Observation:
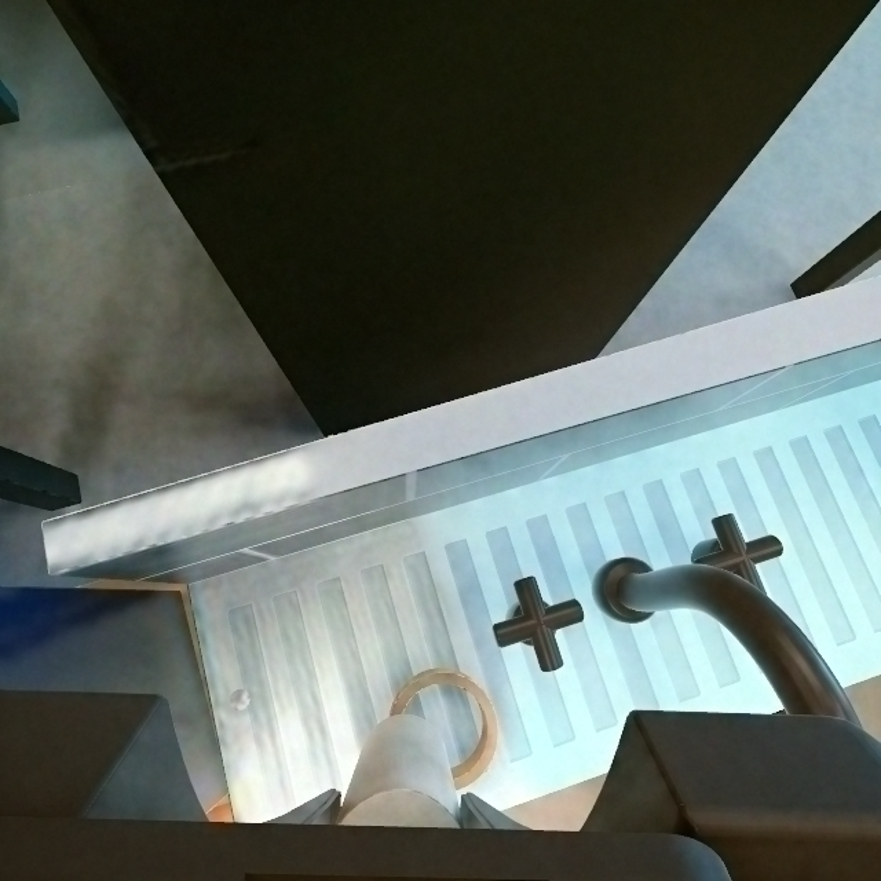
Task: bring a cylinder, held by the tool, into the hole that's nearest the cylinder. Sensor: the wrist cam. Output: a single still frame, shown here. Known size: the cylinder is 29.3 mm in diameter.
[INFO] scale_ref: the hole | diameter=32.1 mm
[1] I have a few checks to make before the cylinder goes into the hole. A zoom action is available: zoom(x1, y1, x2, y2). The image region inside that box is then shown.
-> zoom(240, 581, 540, 881)
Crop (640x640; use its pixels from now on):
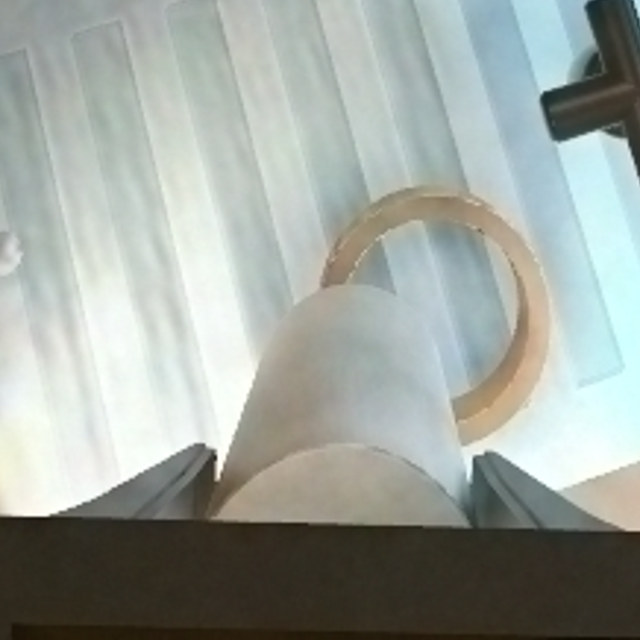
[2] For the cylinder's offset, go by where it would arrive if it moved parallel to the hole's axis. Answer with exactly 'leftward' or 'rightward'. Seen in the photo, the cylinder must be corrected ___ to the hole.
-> rightward
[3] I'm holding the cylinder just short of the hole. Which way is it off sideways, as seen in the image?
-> Left.
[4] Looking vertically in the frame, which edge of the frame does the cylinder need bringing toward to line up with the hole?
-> The top edge
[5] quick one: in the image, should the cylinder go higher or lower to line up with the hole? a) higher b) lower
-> a
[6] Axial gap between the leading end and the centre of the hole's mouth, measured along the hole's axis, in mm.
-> Unclear when looking along the axis: about 7 to 32 mm. A look from the side would settle it.
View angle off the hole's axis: 12 deg
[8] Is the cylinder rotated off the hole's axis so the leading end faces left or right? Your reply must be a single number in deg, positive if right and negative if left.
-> 1
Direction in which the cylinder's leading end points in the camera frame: [-0.05, 0.27, 0.96]
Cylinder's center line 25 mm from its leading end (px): (347, 427)
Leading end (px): (350, 383)
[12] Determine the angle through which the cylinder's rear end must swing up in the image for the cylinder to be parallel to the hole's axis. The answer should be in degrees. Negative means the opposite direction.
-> -1
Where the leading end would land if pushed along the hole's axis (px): (350, 360)
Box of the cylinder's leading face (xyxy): [257, 282, 442, 487]
